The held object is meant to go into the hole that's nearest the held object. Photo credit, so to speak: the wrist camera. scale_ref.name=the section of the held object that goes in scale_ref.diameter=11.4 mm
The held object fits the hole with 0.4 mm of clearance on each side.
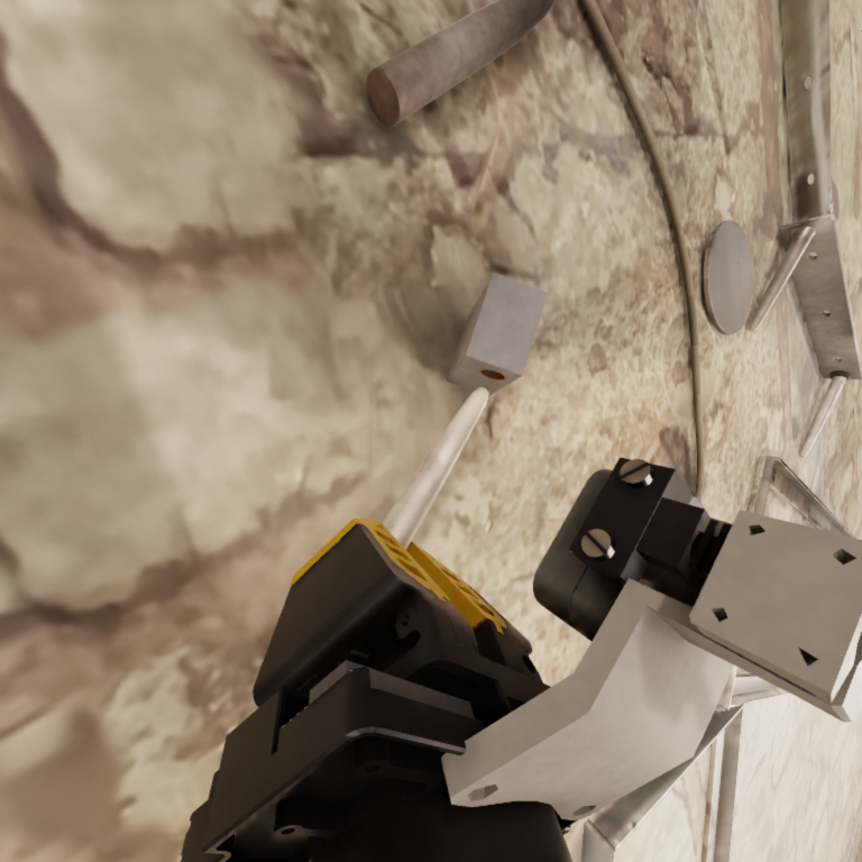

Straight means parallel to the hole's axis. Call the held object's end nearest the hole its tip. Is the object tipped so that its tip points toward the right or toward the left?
Its tip points toward the right.

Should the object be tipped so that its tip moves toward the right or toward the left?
Its tip should move toward the left.

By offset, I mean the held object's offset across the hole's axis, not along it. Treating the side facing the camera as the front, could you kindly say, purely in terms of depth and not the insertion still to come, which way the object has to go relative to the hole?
Toward the front

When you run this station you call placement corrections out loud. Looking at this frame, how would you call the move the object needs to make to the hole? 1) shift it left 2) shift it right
2

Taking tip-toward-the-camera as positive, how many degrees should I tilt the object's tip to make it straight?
9 degrees
